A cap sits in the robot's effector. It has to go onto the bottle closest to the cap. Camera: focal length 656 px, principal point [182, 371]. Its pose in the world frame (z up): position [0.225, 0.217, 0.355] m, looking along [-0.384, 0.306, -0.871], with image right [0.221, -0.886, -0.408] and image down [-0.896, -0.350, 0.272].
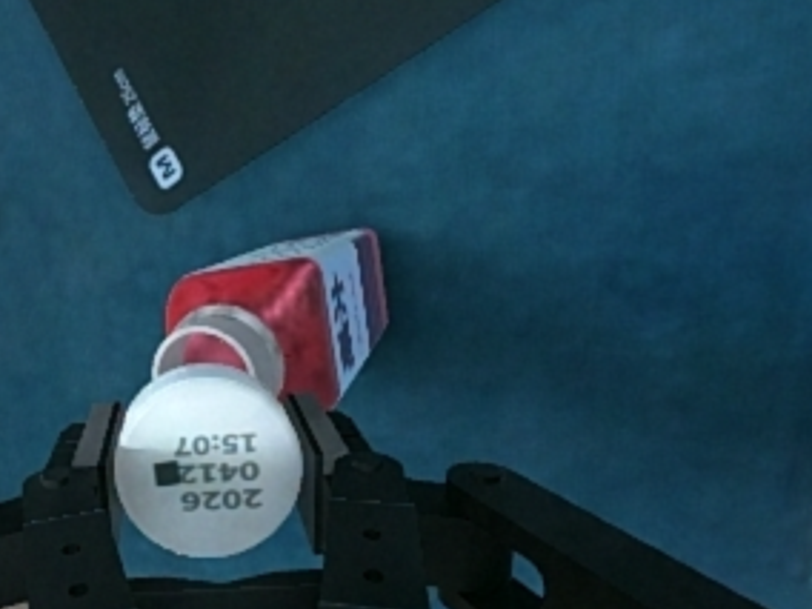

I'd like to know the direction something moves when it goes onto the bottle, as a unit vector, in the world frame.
[0.00, 0.00, -1.00]

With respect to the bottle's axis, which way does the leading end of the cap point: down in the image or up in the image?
down

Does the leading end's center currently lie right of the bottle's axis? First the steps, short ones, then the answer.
Leading end at [205, 448], bottle at [202, 381]
Gap along the axis ≈ 42.0 mm
Pushed straight on, it lands at [260, 393]
Its miss has a component of 58.8 px right
Scale that way ≈ 3.24 px/mm
Offset = 58.8 / 3.24 = 18.1 mm
=> yes

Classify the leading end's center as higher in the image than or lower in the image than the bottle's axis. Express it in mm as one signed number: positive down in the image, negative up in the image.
1.3

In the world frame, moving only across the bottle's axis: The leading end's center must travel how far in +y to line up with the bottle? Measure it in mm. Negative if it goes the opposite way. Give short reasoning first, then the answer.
Move right ≈ -18.1 mm, along [0.24, -0.97, 0.00]
Move down in the image ≈ -1.3 mm, along [-0.97, -0.24, 0.00]
y: -18.1 × -0.97 + -1.3 × -0.24 = 17.9 mm
=> 17.9

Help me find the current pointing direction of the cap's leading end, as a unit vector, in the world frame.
[-0.23, 0.36, -0.90]

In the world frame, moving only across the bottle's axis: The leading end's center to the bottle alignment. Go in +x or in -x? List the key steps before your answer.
Move right ≈ -18.1 mm, along [0.24, -0.97, 0.00]
Move down in the image ≈ -1.3 mm, along [-0.97, -0.24, 0.00]
x: -18.1 × 0.24 + -1.3 × -0.97 = -3.1 mm
=> -x
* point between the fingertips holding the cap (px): [205, 443]
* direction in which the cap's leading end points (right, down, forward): [0.00, -0.17, 0.99]
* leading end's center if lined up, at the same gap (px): [136, 430]
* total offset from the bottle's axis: 18.2 mm
